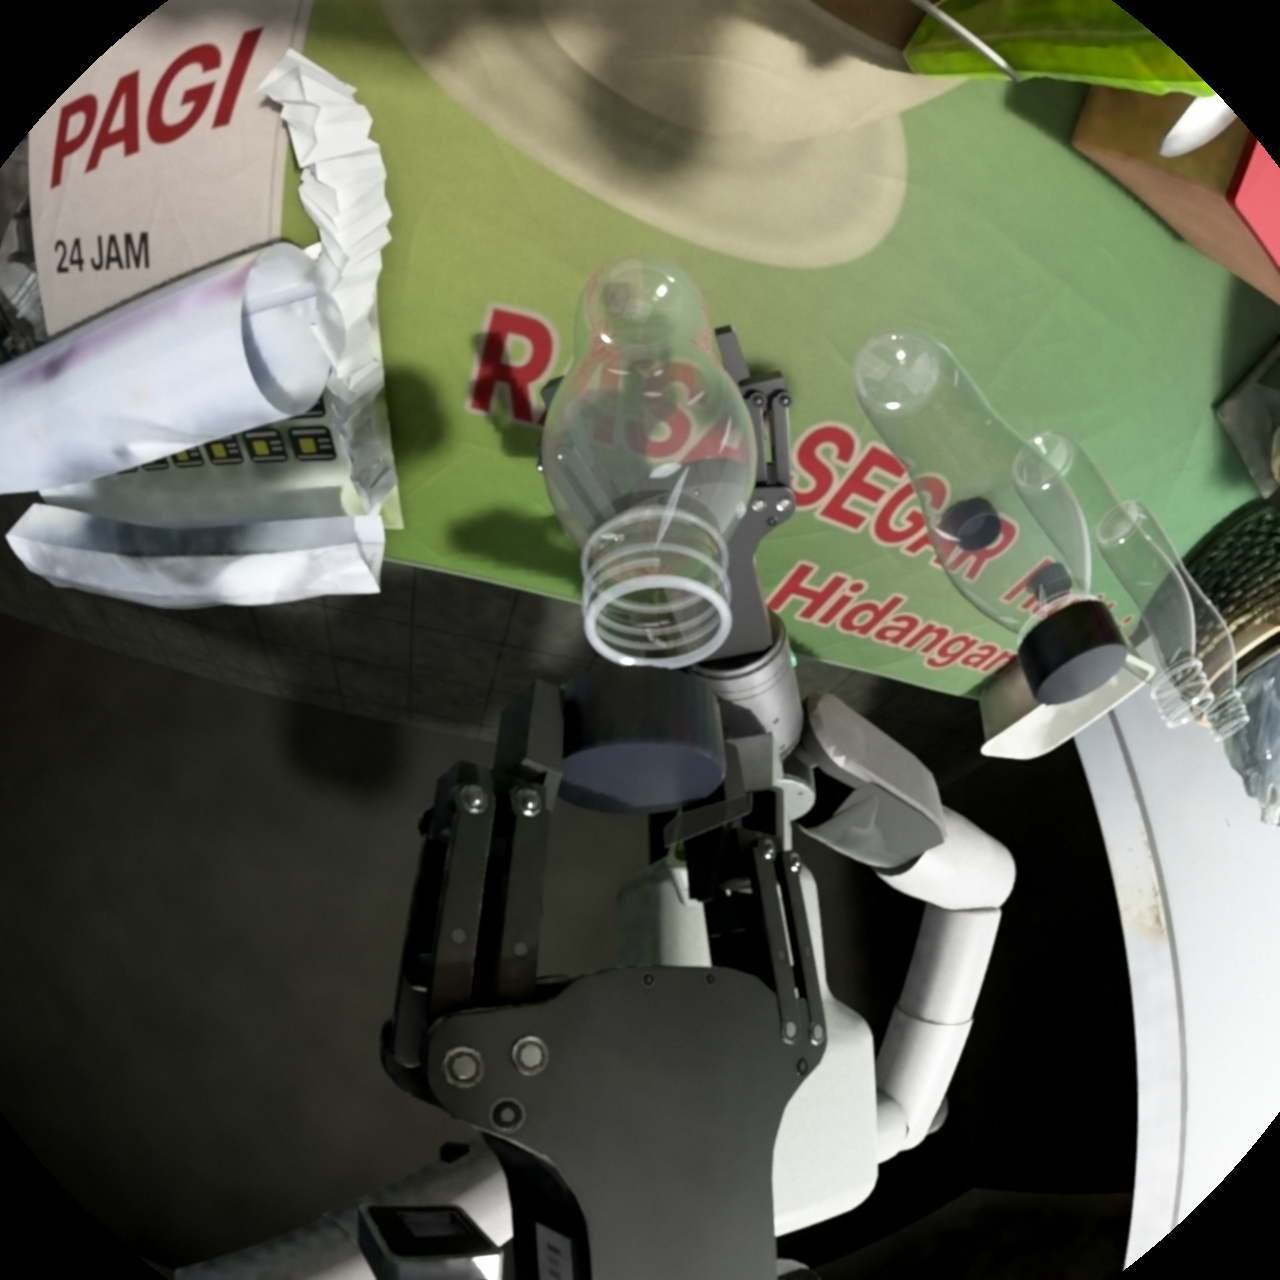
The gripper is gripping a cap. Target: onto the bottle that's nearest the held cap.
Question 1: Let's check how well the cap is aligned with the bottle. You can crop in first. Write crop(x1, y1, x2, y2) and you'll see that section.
crop(480, 510, 840, 870)
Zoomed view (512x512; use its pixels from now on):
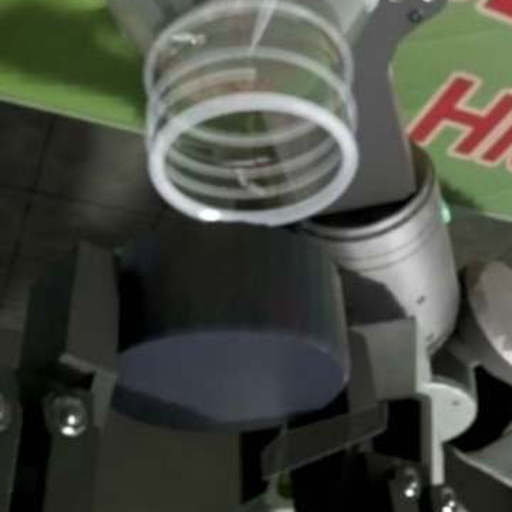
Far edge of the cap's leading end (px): [220, 346]
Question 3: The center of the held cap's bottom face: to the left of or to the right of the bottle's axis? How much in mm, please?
6.1 mm left
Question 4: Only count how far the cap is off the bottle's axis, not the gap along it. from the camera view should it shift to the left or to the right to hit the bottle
to the right
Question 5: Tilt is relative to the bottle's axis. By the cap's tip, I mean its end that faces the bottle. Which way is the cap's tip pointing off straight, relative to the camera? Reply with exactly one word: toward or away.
away
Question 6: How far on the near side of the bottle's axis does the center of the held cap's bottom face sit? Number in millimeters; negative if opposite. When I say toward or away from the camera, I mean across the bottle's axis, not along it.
-15.3
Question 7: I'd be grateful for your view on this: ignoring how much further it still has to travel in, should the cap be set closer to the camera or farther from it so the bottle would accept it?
closer
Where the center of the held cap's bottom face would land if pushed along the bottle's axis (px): [217, 225]
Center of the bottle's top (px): [252, 172]
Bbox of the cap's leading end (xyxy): [96, 219, 338, 346]
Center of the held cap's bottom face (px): [217, 291]
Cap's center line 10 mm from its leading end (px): [219, 344]
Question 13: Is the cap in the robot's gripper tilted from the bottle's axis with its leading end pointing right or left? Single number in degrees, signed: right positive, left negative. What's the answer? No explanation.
-1.2
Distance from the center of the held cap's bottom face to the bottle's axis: 16.5 mm
